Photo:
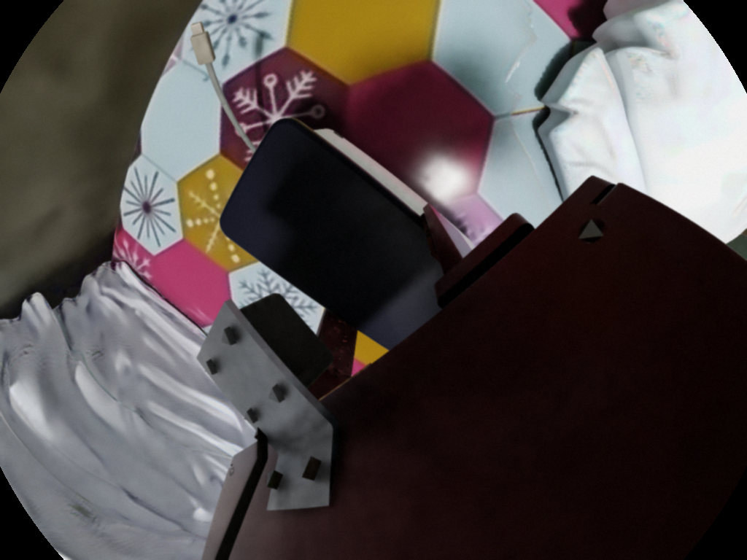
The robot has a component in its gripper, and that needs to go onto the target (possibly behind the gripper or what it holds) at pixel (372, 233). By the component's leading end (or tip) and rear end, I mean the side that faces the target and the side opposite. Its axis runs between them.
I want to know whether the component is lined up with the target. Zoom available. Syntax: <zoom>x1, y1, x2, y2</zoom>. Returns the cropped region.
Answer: <zoom>130, 0, 560, 430</zoom>
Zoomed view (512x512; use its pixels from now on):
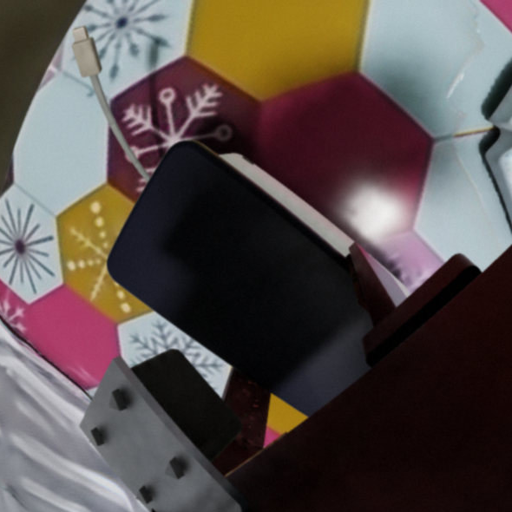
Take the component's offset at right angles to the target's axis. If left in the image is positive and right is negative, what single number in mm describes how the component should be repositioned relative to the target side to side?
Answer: -1.2 mm
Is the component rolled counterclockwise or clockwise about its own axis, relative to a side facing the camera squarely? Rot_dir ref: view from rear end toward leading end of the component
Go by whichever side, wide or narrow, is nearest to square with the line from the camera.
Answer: Clockwise
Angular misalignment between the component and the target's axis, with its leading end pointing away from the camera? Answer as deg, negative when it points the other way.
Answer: 1
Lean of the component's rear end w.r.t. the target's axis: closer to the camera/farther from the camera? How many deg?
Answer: Closer, 1°
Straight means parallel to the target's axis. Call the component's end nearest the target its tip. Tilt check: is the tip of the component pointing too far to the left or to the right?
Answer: left
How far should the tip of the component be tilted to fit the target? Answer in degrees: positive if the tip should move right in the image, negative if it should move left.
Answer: +2°
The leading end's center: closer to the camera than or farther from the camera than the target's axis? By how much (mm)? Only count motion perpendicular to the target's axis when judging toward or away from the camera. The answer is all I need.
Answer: Closer, 3.0 mm
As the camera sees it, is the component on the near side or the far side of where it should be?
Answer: the near side
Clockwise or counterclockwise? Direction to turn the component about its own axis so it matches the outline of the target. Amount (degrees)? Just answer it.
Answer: Counterclockwise, 2°
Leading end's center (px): (277, 306)
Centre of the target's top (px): (288, 278)
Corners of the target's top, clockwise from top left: (217, 154), (418, 313), (344, 379), (159, 248)
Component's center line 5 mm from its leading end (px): (276, 311)
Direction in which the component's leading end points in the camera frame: [0.08, -0.51, 0.86]
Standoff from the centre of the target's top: 40.0 mm
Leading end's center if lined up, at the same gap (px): (278, 312)
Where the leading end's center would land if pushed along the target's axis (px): (288, 272)
